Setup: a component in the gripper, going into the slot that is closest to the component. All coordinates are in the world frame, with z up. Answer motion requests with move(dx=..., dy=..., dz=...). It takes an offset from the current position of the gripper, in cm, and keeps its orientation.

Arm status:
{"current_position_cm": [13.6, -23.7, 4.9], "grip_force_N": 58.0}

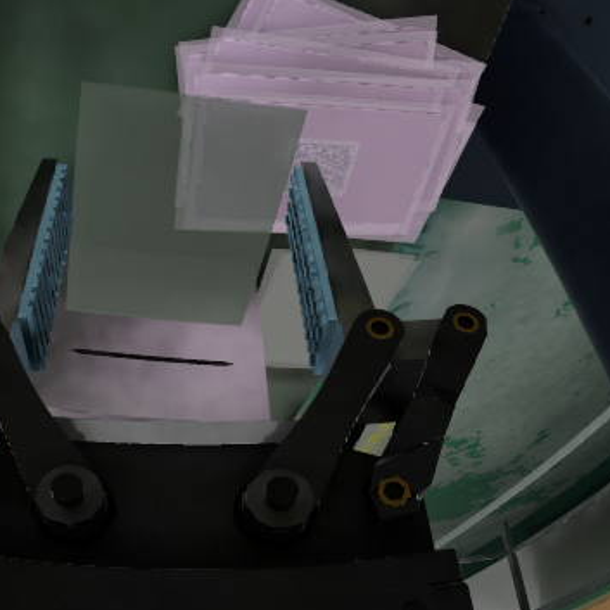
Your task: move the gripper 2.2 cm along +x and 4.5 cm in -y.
move(dx=2.2, dy=-4.5, dz=0.0)
